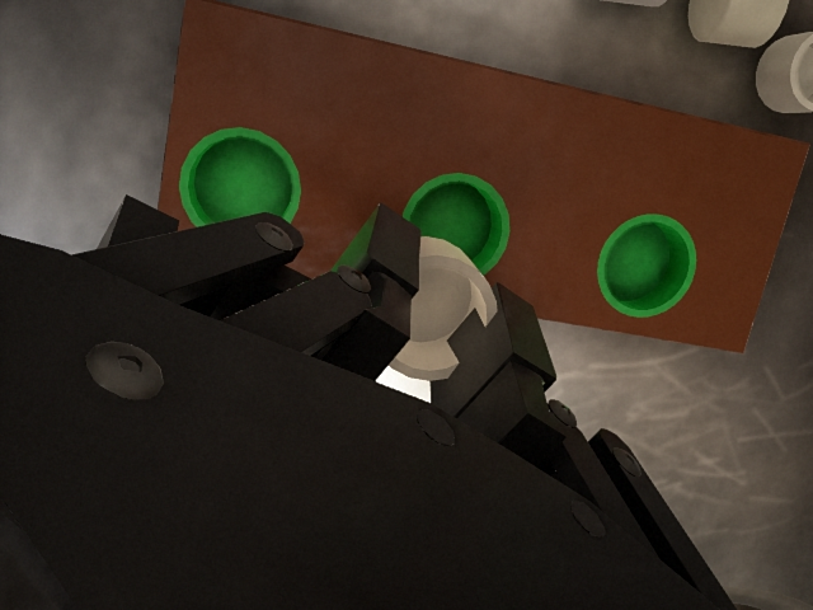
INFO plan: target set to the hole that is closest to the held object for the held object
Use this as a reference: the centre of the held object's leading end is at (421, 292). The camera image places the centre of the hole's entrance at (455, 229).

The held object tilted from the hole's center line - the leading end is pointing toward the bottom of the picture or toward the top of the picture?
up

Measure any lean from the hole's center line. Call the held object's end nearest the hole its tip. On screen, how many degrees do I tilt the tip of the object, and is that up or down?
3°, down

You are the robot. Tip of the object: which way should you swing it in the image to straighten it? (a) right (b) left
b

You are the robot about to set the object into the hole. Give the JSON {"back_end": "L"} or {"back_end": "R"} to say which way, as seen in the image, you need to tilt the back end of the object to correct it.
{"back_end": "R"}

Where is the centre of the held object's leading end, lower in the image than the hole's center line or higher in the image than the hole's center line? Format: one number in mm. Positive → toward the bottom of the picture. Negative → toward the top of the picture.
5.7

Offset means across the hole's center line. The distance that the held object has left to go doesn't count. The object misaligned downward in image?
Yes
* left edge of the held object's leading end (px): (363, 293)
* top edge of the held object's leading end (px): (422, 234)
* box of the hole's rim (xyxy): [408, 180, 502, 277]
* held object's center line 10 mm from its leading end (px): (429, 311)
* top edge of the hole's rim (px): (456, 180)
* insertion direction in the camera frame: [-0.15, -0.24, 0.96]
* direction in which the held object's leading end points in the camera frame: [-0.10, -0.29, 0.95]

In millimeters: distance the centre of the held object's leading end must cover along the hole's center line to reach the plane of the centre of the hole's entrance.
Unclear when looking along the axis: roughly 19 to 35 mm. A side view would settle it.
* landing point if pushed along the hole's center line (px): (396, 259)
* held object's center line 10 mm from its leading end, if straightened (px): (433, 307)
